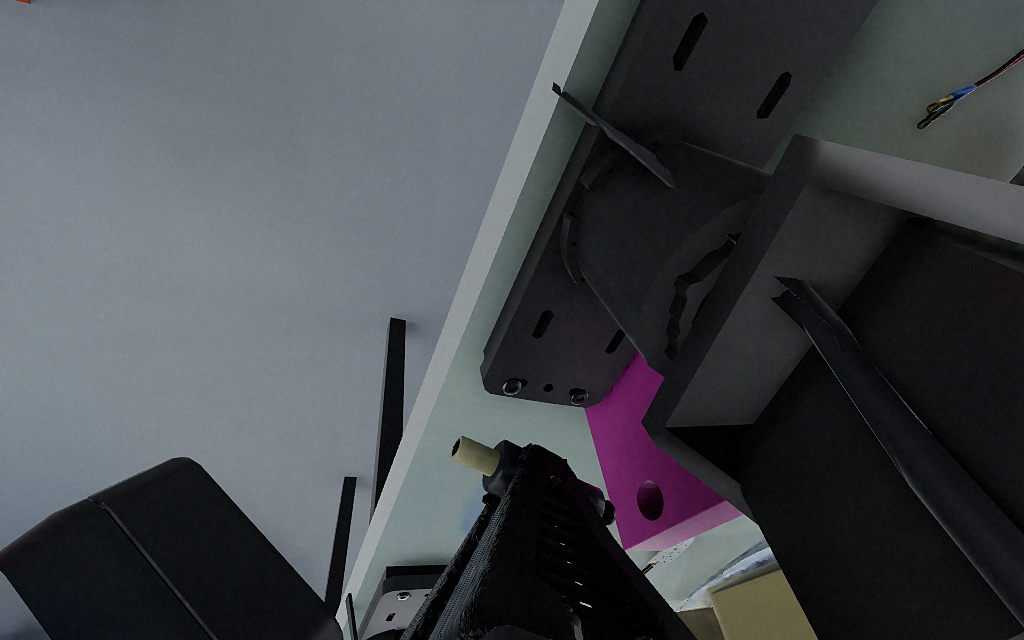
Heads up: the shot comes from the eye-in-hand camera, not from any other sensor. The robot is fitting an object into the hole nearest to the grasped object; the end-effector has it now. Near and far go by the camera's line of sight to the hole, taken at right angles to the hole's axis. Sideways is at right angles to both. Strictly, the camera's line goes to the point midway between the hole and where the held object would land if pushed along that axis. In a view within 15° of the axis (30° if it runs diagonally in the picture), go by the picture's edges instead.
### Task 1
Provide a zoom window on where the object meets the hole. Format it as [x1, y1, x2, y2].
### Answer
[560, 460, 710, 610]
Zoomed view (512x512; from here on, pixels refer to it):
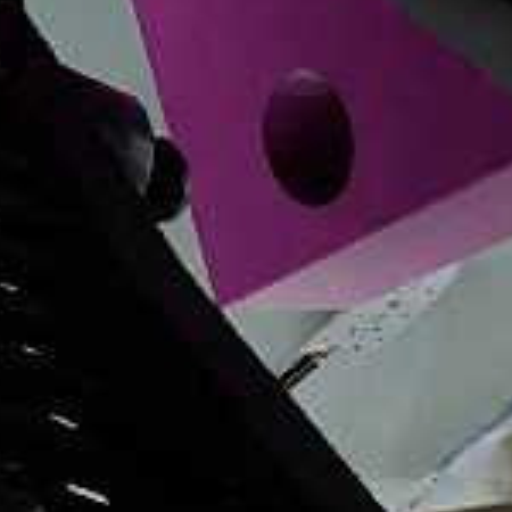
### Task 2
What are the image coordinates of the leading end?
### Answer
(168,187)
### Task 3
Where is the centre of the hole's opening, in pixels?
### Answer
(306,137)
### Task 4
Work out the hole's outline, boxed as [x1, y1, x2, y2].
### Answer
[263, 70, 353, 206]
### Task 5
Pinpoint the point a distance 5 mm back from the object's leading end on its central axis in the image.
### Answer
(134,172)
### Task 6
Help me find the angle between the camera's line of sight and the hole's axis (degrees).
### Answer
46 degrees
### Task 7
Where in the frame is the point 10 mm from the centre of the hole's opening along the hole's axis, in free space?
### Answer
(245,134)
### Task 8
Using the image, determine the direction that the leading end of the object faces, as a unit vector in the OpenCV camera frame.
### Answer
[0.84, 0.47, 0.26]
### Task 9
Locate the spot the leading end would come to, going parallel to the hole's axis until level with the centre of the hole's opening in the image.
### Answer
(356,194)
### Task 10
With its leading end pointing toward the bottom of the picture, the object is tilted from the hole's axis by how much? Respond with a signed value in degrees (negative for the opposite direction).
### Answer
+16
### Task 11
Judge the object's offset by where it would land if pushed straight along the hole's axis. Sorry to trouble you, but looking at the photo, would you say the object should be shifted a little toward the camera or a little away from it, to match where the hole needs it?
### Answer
away
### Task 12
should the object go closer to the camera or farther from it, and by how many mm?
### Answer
farther from the camera, 7.5 mm
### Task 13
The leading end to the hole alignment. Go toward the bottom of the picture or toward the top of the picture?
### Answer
up
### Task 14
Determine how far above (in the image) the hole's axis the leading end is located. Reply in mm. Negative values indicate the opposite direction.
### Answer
-6.2
